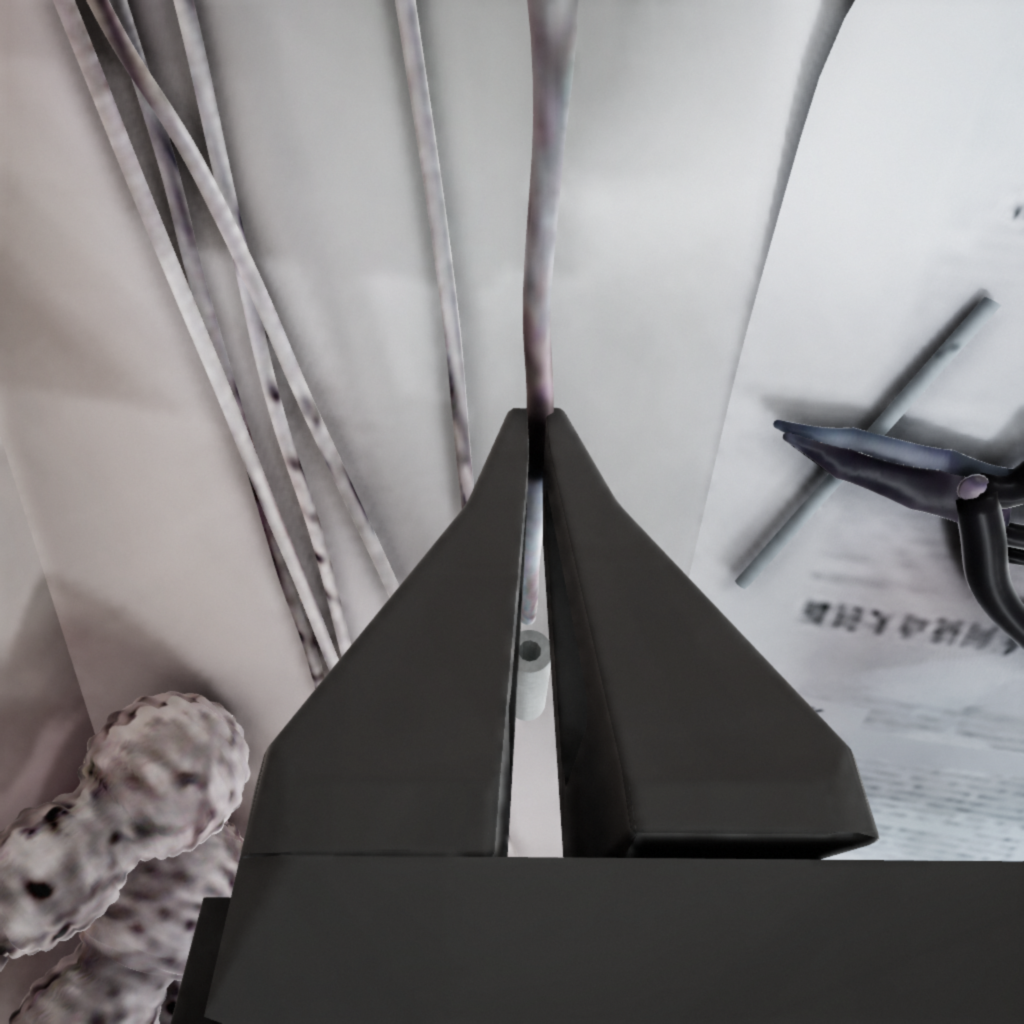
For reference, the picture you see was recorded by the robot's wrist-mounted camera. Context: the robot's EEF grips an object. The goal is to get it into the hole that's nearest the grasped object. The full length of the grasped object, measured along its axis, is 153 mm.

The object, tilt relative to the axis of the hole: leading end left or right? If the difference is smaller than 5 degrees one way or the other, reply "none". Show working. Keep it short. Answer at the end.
Leading end at (527, 617)
50 mm back along its center line: (529, 516)
If it were straight, that would be at (532, 518)
The difference has a component of 3.1 px left
At about 4.53 px/mm, that's 3.1 / 4.53 = 0.7 mm
Its tail end leans asin(0.7 / 50) = 1° that way, so its leading end points right
Answer: none
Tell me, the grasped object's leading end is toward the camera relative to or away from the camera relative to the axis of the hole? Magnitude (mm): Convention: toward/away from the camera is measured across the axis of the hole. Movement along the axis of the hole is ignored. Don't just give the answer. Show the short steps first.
Leading end at (527, 617), hole at (529, 650)
Gap along the axis ≈ 2.1 mm
Pushed straight in, it lands at (527, 620)
Its miss has a component of 29.6 px away from the camera
Scale that way ≈ 3.25 px/mm
Offset = 29.6 / 3.25 = 9.1 mm
Answer: Away, 9.1 mm
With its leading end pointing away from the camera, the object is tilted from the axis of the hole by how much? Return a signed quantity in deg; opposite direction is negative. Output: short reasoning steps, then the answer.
If it were straight, the object would be seen about 26° from end-on
It's seen about 26° from end-on
Its tail end leans 26 - 26 = 0°
Answer: 0
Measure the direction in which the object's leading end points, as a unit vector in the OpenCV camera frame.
[0.01, 0.59, 0.81]
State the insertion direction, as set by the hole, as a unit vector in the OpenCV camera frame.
[0.00, 0.58, 0.81]
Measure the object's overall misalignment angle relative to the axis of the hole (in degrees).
1 degree
